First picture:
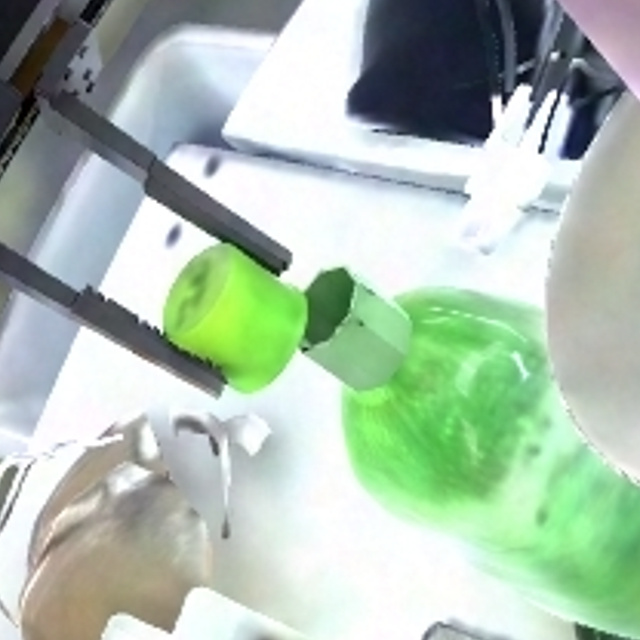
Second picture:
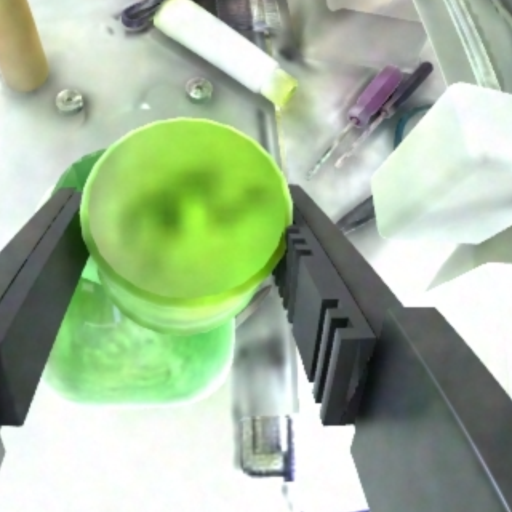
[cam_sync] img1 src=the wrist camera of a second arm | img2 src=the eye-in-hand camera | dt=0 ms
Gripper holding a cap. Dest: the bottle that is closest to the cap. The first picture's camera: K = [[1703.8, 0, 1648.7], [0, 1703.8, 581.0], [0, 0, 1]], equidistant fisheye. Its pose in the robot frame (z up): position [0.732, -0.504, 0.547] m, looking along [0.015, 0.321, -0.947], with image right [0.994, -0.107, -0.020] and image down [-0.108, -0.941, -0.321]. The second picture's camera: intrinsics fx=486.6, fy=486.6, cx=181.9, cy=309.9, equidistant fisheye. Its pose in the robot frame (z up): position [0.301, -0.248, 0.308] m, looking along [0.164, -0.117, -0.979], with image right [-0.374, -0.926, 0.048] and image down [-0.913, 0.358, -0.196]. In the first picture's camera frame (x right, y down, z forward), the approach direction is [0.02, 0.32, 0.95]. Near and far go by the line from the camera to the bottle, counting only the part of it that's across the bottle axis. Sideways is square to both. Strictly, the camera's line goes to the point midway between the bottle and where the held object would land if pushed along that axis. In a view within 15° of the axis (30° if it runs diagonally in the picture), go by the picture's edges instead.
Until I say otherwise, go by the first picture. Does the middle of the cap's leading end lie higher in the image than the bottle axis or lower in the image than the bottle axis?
lower

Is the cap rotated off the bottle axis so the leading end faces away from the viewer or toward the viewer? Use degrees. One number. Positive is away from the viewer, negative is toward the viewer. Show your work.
Leading end at (267, 340)
30 mm back along its center line: (208, 290)
If it were straight, that would be at (206, 296)
The difference has a component of 2.0 px away from the viewer
At about 1.72 px/mm, that's 2.0 / 1.72 = 1.2 mm
Its back end leans asin(1.2 / 30) = 2° that way, so its leading end points toward the viewer
=> -2

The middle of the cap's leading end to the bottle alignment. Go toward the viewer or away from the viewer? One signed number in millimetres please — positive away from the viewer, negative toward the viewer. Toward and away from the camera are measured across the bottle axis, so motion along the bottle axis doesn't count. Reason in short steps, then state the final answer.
The first picture: leading end at (267, 340), bottle at (323, 306)
The second picture: leading end at (179, 252), bottle at (111, 199)
Let g be the gap along the axis, d the offset away from the first picture's camera, and s the offset downward in the first picture
s ≈ 18.4 mm
In the first picture it looks 9.8 mm out along the axis: 0.8 g + 0.6 d - 0.01 s = 9.8
In the second picture it looks -14.6 mm out along the axis: 0.42 g - 0.83 d - 0.37 s = -14.6
Solving: g = 3.9 mm, d = 11.4 mm
=> -11.4
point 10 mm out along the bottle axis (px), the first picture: (303, 292)
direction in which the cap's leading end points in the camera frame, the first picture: [0.03, 0.39, 0.92]
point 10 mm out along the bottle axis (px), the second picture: (107, 180)
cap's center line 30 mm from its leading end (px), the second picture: (176, 199)
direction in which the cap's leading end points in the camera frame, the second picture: [0.02, 0.17, 0.99]
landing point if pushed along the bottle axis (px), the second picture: (179, 257)
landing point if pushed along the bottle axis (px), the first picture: (275, 345)

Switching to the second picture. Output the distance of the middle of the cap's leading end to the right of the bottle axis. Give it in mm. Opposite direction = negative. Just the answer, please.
14.7

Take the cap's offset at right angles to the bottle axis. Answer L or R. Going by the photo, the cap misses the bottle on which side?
R
